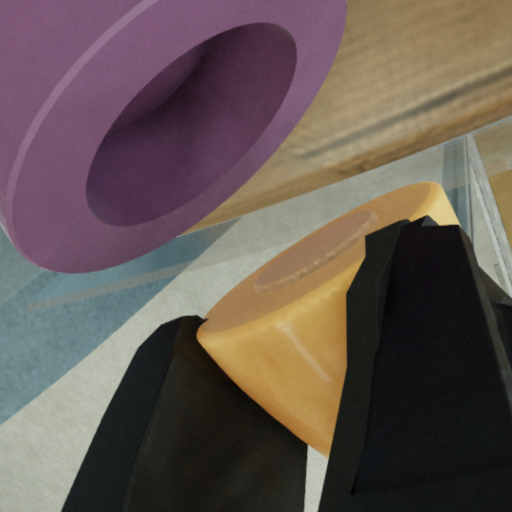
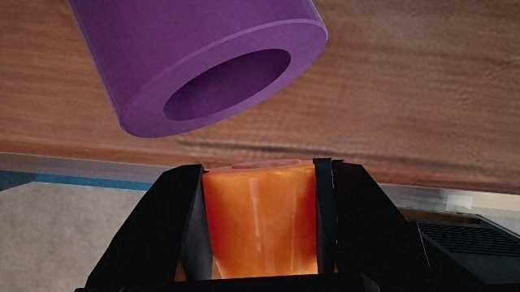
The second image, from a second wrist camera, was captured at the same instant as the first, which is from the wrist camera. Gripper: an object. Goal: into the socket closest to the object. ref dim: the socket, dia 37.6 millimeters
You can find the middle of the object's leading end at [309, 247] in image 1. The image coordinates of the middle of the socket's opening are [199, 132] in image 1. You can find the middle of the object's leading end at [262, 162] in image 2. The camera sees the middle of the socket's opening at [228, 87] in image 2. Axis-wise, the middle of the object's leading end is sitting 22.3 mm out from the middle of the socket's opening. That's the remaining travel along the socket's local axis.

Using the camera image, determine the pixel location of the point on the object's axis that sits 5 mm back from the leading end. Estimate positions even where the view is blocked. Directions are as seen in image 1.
[329, 279]
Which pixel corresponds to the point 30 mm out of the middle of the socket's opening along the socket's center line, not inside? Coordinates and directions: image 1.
[352, 287]
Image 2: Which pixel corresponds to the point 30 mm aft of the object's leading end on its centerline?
[271, 275]
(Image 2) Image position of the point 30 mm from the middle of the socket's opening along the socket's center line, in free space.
[276, 187]
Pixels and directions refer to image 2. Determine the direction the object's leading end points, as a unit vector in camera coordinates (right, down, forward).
[-0.08, -1.00, -0.01]
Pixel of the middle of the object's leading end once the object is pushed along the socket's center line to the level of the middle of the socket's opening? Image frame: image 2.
[227, 88]
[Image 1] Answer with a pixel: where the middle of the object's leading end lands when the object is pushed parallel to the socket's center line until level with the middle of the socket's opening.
[199, 134]
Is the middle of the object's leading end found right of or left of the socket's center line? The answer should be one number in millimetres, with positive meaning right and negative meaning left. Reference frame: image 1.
-0.2
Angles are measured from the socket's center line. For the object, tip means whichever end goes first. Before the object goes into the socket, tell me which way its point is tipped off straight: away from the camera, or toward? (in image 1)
Toward
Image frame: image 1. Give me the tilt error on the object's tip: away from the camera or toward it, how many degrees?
Toward the camera, 20°
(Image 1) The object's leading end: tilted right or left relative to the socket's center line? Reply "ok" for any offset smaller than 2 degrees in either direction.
Right
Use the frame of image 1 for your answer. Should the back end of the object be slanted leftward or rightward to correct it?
It should be slanted rightward.
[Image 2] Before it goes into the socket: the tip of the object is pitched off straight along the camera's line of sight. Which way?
Toward the lens
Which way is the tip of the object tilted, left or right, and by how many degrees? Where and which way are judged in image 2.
Right, 21 degrees
